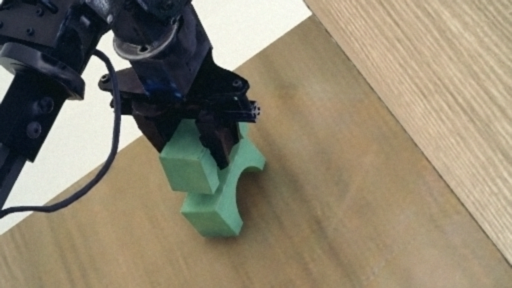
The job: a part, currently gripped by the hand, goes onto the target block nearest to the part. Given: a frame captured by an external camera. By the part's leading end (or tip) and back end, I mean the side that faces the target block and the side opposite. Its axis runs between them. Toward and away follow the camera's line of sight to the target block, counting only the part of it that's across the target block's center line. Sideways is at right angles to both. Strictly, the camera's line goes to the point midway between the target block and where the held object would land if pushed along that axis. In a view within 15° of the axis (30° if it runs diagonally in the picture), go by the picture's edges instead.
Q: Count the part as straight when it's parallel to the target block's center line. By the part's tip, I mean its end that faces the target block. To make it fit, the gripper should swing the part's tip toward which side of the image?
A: Right
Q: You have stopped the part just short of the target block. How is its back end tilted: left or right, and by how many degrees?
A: Right, 14°
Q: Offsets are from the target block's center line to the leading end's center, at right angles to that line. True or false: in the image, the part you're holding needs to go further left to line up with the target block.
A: True
